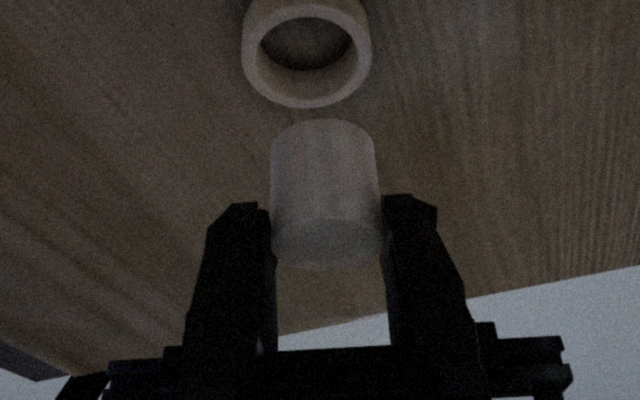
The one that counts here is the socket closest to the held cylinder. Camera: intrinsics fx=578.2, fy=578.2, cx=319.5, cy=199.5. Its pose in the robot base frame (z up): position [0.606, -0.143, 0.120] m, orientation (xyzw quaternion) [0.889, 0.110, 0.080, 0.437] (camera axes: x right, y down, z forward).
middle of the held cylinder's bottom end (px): [322, 151]
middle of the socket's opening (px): [307, 61]
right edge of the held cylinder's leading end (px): [373, 149]
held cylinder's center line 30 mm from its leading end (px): [327, 246]
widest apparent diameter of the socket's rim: 102 px
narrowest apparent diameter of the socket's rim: 81 px
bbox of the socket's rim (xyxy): [255, 17, 357, 99]
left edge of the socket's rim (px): [255, 64]
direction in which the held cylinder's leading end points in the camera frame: [-0.04, -0.84, 0.54]
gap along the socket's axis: 35.2 mm
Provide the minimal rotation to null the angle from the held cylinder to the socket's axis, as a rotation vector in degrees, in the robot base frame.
[-4, -1, 0]
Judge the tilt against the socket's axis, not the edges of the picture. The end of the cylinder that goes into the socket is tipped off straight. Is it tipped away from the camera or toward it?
toward
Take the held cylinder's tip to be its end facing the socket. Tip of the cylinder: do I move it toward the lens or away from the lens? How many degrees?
Away from the lens, 5°
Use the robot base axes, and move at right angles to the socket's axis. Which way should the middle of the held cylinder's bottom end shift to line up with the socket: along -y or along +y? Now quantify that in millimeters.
+y, 2.2 mm
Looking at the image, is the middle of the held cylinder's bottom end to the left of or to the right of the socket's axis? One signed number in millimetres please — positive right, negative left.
2.9
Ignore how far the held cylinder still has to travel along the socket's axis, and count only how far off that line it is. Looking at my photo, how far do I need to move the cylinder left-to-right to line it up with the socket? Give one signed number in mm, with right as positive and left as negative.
-2.9 mm
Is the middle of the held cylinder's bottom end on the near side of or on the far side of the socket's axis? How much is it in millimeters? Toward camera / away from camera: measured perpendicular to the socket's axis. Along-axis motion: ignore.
far side, 3.2 mm
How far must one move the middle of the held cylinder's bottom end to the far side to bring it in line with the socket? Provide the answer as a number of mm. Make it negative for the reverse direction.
-3.2
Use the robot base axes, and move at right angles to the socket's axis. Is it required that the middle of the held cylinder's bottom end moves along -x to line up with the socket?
yes
